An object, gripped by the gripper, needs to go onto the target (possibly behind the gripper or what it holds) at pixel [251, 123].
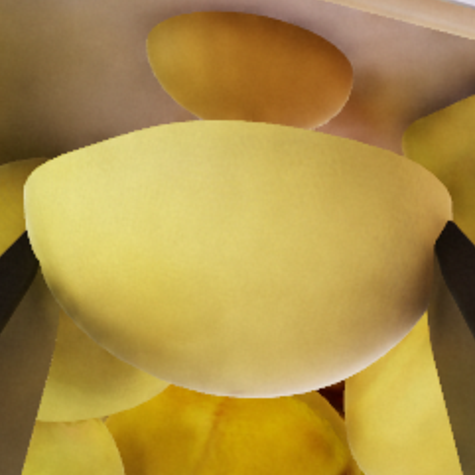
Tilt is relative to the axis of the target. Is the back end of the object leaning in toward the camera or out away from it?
away

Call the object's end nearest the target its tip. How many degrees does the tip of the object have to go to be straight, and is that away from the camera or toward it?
2°, away from the camera

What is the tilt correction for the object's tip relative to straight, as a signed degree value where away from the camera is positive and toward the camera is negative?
+2°

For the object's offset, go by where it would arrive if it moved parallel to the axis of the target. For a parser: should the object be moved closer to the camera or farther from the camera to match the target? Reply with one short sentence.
It should be moved farther from the camera.

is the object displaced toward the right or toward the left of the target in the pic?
toward the left

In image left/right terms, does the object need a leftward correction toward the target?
No
